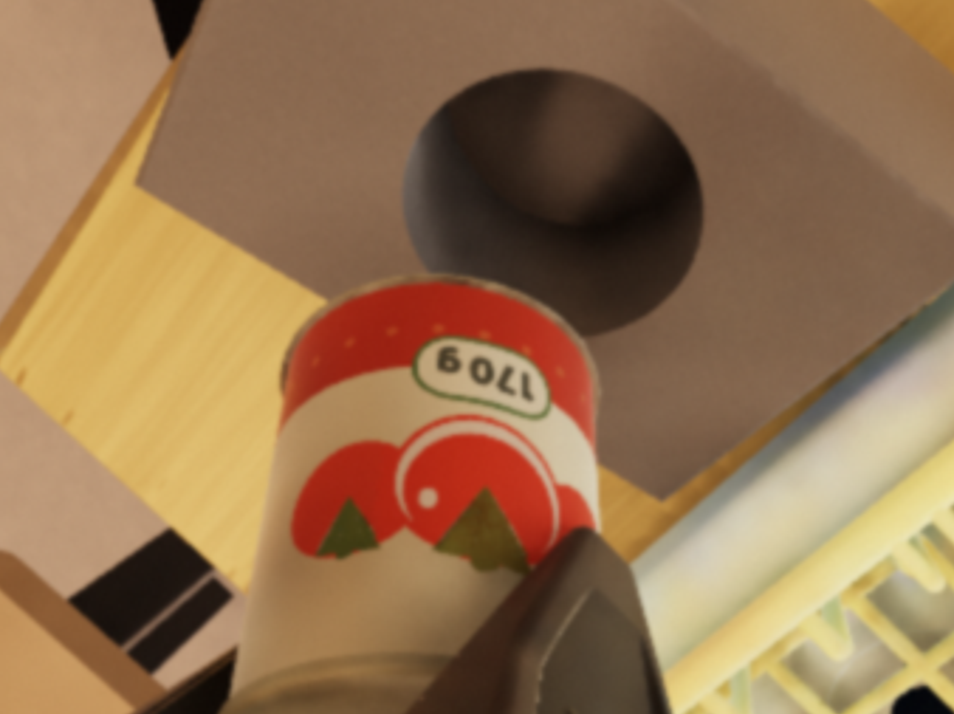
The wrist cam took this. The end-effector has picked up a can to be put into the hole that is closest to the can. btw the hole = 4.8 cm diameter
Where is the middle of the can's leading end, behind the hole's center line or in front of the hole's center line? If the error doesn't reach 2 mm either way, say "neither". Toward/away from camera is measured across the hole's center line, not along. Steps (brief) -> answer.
Leading end at x=440, y=399, hole at x=549, y=218
Gap along the axis ≈ 34.3 mm
Pushed straight in, it lands at x=484, y=260
Its miss has a component of 59.2 px away from the viewer
Scale that way ≈ 5.21 px/mm
Offset = 59.2 / 5.21 = 11.4 mm
Final answer: Behind
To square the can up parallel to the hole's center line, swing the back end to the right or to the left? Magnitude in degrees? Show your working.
Leading end at x=440, y=399
30 mm back along its center line: x=429, y=568
If it were straight, that would be at x=389, y=556
The difference has a component of 41.5 px to the right
At about 7.72 px/mm, that's 41.5 / 7.72 = 5.4 mm
Its back end leans asin(5.4 / 30) = 10° that way, so its leading end points to the left
Final answer: Left, 10°
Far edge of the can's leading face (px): x=414, y=495
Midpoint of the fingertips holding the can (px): x=428, y=599
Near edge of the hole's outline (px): x=594, y=76
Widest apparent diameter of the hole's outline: 304 px
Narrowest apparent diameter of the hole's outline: 265 px
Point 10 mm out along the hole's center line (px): x=539, y=256
